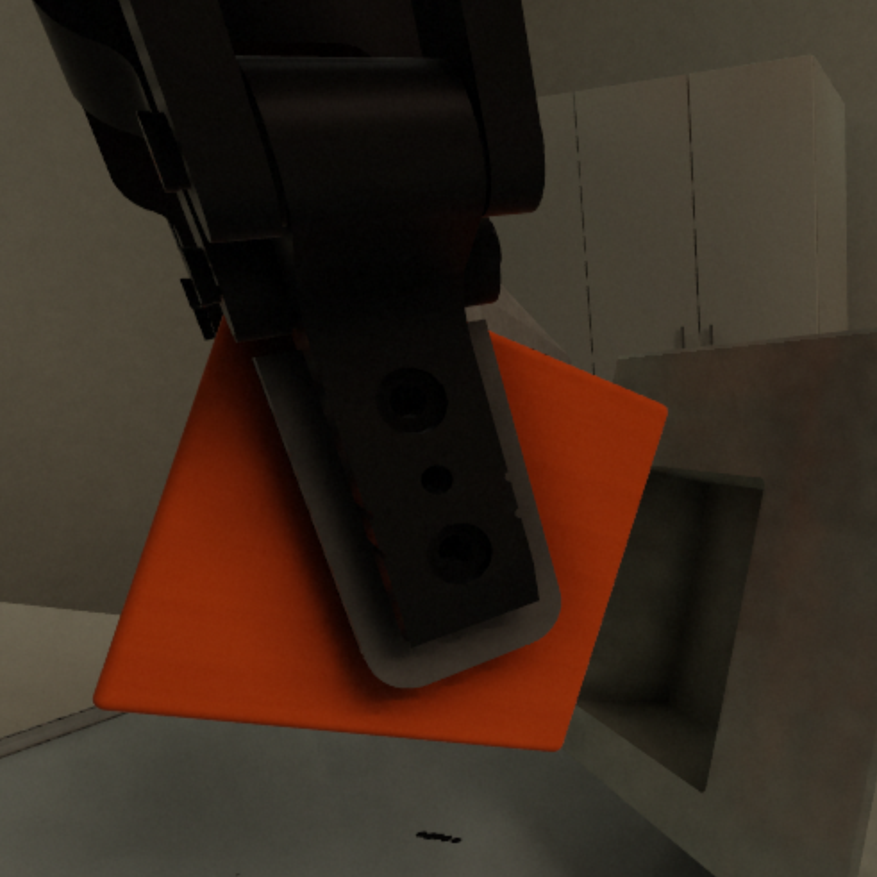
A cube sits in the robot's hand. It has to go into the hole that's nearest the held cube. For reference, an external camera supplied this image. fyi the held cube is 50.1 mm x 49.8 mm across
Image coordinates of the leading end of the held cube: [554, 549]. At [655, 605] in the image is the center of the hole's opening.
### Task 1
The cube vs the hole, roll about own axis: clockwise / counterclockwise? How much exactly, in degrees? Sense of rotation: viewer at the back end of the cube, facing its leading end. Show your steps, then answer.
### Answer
Across its leading end, its midline runs from [506, 697] to [601, 403]
Matched to the hole, that would run from [508, 699] to [599, 403]
So it's rolled about 2° clockwise
Answer: Clockwise, 2 degrees

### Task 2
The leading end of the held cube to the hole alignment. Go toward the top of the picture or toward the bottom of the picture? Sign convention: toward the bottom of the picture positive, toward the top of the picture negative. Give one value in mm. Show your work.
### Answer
Leading end at [554, 549], hole at [655, 605]
Gap along the axis ≈ 21.9 mm
Pushed straight in, it lands at [668, 565]
Its miss has a component of 41.4 px toward the top of the picture
Scale that way ≈ 5.53 px/mm
Offset = 41.4 / 5.53 = 7.5 mm
Answer: 7.5

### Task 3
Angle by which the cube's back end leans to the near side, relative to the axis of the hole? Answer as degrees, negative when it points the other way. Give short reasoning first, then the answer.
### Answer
If it were straight, the cube would be seen about 66° from end-on
It's seen about 68° from end-on
Its back end leans 68 - 66 = 2° to the far side, so its leading end points to the near side
Answer: -2

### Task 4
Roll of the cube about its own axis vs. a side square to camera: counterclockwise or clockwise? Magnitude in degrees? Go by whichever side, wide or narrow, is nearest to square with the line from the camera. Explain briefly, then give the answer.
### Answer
Across its leading end, its midline runs from [506, 697] to [601, 403]
Square to the camera, that would run from [510, 700] to [596, 404]
So it's rolled about 4° clockwise
Answer: Clockwise, 4 degrees

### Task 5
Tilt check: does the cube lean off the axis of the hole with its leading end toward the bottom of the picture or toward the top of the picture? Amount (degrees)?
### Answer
Down, 7 degrees

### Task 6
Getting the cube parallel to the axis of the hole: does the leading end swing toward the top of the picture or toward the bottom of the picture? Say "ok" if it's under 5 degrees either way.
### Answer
Up

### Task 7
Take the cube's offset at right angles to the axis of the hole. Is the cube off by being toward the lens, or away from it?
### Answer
Toward the lens, 2.9 mm.

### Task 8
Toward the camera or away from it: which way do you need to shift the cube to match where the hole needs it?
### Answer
Away

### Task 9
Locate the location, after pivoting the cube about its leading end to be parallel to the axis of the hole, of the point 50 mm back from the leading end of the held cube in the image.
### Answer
[166, 496]

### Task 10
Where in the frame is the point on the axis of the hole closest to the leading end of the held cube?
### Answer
[540, 594]
